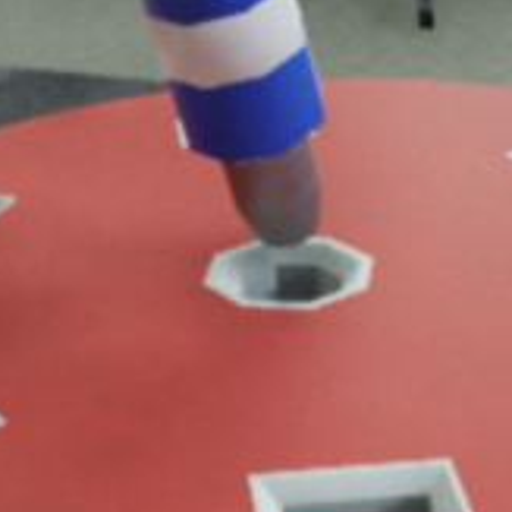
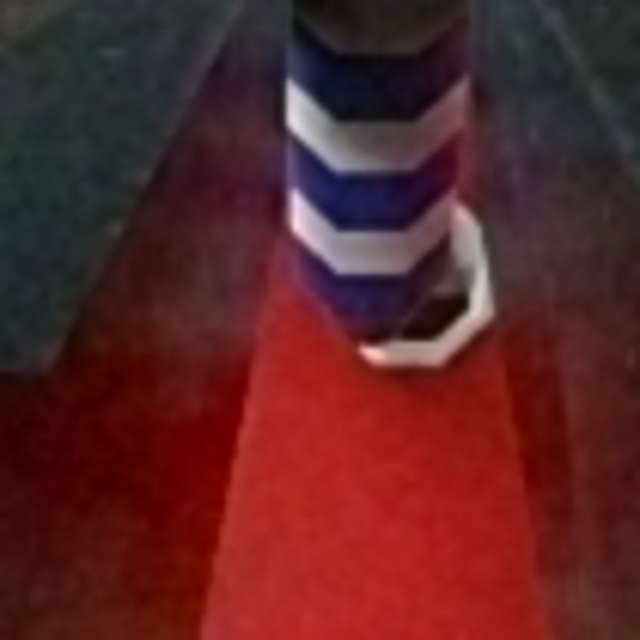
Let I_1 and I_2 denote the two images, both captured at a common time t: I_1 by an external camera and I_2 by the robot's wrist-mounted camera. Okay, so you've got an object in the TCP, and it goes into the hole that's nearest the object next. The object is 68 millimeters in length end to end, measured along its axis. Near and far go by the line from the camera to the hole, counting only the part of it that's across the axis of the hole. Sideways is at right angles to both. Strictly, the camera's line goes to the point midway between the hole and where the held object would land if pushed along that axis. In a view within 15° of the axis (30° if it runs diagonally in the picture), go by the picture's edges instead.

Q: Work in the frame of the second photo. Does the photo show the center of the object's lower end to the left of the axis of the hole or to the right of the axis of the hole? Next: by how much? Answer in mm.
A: 4.7 mm left

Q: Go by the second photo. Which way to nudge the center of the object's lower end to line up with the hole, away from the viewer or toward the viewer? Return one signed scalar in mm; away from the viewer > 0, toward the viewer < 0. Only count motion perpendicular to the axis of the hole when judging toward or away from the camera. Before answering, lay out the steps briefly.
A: The second photo: lower end at [370, 314], hole at [417, 281]
The first photo: lower end at [289, 230], hole at [288, 271]
Let g be the gap along the axis, d the offset away from the second photo's camera, and s the offset to the right in the second photo
s ≈ -4.7 mm
In the second photo it looks -0.5 mm out along the axis: 0.49 g + 0.87 d + 0.03 s = -0.5
In the first photo it looks 3.6 mm out along the axis: 0.91 g - 0.15 d - 0.39 s = 3.6
Solving: g = 1.7 mm, d = -1.4 mm
Answer: 1.4

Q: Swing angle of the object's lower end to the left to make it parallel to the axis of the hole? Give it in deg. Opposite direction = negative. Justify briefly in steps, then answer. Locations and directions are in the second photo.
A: Lower end at [370, 314]
30 mm back along its center line: [375, 117]
If it were straight, that would be at [270, 123]
The difference has a component of 96.8 px to the right
At about 14.39 px/mm, that's 96.8 / 14.39 = 6.7 mm
Its top leans asin(6.7 / 30) = 13° that way, so its lower end points to the left
Answer: -13
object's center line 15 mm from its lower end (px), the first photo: [246, 87]
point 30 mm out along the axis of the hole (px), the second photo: [327, 89]
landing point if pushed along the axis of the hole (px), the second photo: [375, 323]
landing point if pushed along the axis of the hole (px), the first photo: [290, 247]

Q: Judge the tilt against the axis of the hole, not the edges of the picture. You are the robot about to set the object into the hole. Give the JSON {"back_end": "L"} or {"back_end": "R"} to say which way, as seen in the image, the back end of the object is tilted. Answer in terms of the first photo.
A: {"back_end": "L"}

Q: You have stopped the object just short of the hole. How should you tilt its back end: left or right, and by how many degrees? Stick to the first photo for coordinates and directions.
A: Right, 11°
